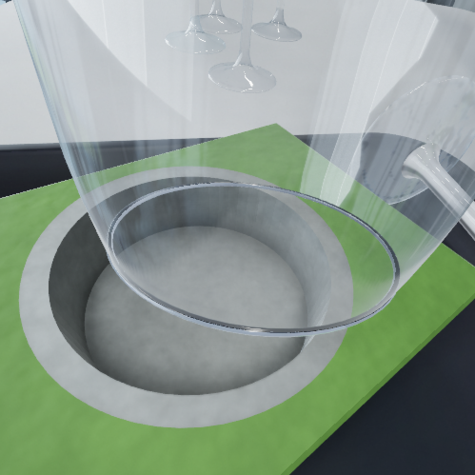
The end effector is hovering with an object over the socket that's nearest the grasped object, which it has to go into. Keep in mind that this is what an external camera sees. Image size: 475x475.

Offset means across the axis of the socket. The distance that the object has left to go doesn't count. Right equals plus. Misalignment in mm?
15.3 mm

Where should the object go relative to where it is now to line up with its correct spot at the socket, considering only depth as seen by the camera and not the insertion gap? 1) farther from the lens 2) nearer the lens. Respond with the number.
1

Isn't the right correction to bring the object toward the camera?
No

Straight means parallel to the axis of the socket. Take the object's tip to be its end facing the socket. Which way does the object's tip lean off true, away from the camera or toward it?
Toward
